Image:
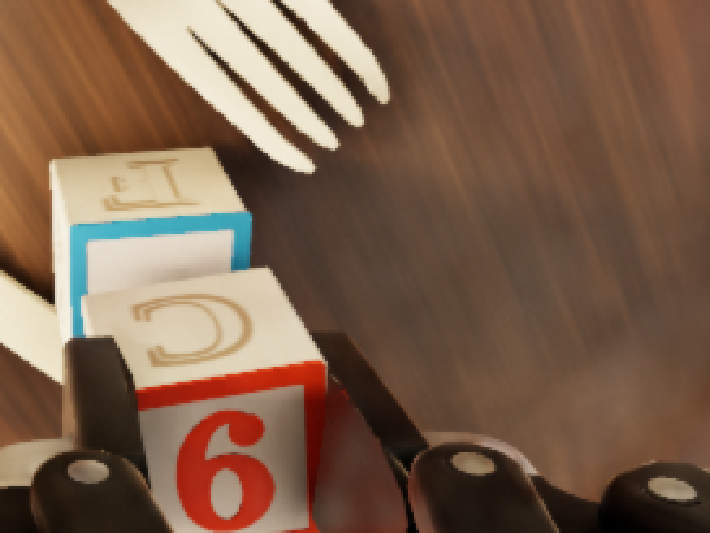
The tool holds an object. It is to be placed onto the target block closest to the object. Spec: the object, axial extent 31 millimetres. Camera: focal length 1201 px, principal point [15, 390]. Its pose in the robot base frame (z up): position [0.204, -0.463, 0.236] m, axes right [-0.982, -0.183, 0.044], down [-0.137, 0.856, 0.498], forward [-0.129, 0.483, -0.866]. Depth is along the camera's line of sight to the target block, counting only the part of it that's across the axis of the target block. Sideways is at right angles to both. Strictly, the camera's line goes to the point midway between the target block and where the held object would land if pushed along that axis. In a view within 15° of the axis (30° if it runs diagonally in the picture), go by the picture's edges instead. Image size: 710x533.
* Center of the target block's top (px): [158, 301]
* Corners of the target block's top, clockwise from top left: [63, 226], [252, 211], [246, 371], [70, 384]
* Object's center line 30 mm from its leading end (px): [216, 473]
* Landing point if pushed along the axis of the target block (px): [172, 333]
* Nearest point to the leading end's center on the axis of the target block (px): [168, 331]

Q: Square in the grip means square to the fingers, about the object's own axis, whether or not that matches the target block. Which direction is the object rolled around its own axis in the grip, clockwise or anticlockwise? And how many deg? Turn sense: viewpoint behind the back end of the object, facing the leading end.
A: Anticlockwise, 9.3 deg

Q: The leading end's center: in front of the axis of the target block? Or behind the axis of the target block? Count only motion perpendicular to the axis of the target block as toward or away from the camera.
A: Behind

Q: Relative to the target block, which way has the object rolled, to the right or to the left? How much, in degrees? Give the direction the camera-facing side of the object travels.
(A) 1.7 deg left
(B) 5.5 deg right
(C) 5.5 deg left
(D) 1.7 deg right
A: C

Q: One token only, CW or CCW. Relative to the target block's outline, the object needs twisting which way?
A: CW

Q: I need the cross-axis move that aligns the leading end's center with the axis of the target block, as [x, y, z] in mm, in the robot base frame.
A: [3.6, -5.3, 0.0]

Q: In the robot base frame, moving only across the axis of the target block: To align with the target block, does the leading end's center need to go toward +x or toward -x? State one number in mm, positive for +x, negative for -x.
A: 3.6

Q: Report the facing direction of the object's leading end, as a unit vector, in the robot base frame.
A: [-0.01, -0.01, -1.00]

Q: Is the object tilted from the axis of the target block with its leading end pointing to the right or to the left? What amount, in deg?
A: Right, 0.8 deg

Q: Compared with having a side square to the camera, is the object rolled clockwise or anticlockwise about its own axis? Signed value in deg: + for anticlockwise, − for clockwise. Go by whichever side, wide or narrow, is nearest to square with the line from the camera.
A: -9.9

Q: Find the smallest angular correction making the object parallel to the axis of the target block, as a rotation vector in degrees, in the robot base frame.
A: [0, -1, 0]
